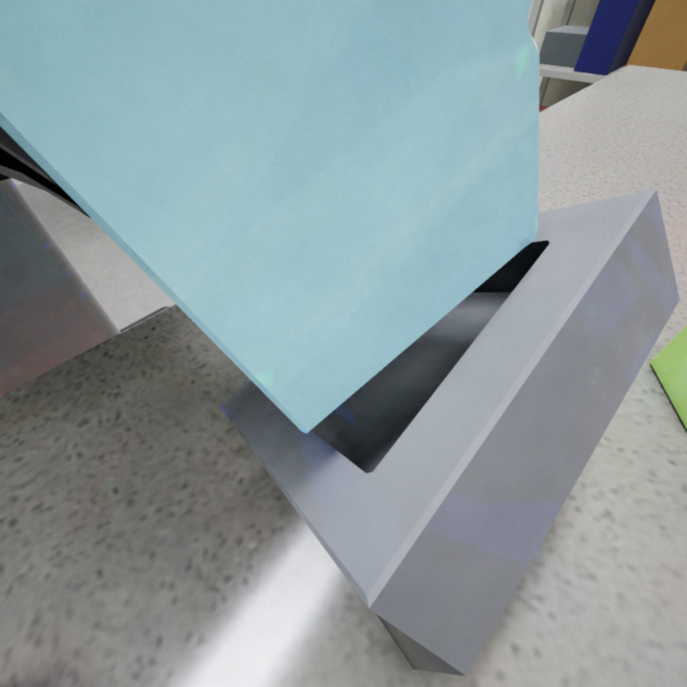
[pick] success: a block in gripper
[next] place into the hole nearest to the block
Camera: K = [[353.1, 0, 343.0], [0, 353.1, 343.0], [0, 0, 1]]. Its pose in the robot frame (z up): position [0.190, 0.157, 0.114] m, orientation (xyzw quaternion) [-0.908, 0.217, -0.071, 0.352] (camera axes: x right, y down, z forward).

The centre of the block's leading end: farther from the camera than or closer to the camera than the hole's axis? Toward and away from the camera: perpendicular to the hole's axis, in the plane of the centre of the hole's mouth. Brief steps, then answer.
Leading end at [345, 276], hole at [375, 328]
Gap along the axis ≈ 16.3 mm
Pushed straight in, it lands at [382, 328]
Its miss has a component of 4.3 px closer to the camera
Scale that way ≈ 1.84 px/mm
Offset = 4.3 / 1.84 = 2.3 mm
Answer: closer
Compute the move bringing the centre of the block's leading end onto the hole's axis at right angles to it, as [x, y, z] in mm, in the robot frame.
[-0.8, 2.1, -1.6]
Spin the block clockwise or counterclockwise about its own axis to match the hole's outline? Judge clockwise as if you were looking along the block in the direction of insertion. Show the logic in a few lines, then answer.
Across its leading end, its midline runs from [247, 352] to [432, 208]
Matched to the hole, that would run from [257, 362] to [417, 205]
So it's rolled about 11° clockwise
Answer: counterclockwise
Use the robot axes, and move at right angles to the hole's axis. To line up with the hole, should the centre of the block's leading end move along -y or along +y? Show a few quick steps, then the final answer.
Move right ≈ -1.5 mm, along [0.89, -0.03, 0.45]
Move farther from the camera ≈ 2.3 mm, along [0.23, 0.89, -0.39]
y: -1.5 × -0.03 + 2.3 × 0.89 = 2.1 mm
Answer: +y
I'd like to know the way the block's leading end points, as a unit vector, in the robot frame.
[0.31, -0.16, -0.94]
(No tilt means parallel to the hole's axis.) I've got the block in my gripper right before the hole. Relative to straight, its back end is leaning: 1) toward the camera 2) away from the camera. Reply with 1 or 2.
1
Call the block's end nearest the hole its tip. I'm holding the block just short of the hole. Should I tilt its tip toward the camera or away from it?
Toward the camera.
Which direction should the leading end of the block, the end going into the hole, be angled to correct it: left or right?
right
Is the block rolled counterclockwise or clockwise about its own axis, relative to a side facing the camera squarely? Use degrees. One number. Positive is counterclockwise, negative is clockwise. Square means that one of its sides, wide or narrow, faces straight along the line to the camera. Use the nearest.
20
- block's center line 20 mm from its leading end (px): [305, 195]
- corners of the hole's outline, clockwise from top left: [378, 262], [552, 239], [369, 475], [256, 387]
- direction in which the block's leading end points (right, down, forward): [0.37, 0.63, 0.69]
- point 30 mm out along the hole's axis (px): [301, 228]
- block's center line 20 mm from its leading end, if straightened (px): [288, 198]
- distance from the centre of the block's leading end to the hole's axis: 2.8 mm
